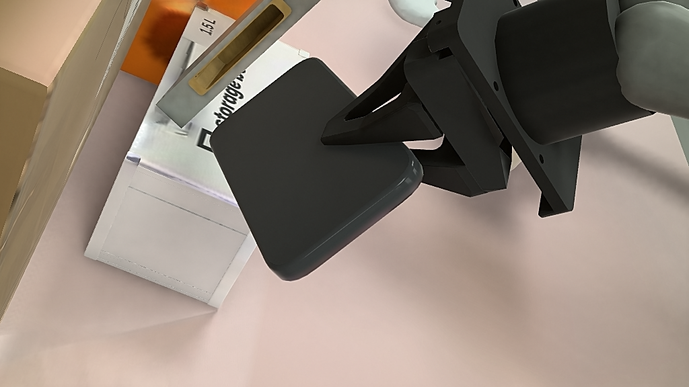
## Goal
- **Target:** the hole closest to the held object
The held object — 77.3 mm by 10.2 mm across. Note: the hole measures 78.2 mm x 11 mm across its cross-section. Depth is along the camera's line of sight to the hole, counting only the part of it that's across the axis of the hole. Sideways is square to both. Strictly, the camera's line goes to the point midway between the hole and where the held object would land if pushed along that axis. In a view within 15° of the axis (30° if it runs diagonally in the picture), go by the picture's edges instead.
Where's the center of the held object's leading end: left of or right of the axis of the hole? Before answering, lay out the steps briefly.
Leading end at (262, 98), hole at (237, 48)
Gap along the axis ≈ 43.5 mm
Pushed straight in, it lands at (285, 64)
Its miss has a component of 48.0 px right
Scale that way ≈ 1.68 px/mm
Offset = 48.0 / 1.68 = 28.6 mm
Answer: Right
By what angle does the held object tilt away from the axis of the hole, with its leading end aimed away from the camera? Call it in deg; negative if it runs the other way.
26
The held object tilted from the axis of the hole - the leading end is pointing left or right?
Left
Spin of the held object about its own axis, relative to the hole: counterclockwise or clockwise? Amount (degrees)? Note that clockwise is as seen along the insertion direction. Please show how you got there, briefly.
Across its leading end, its midline runs from (220, 131) to (305, 65)
Matched to the hole, that would run from (228, 138) to (297, 57)
So it's rolled about 12° clockwise
Answer: Clockwise, 12°
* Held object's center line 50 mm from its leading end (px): (284, 129)
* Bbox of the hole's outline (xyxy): [193, 2, 285, 90]
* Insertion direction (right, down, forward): [0.24, -0.55, 0.80]
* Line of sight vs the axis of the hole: 33°
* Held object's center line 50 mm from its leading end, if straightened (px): (233, 143)
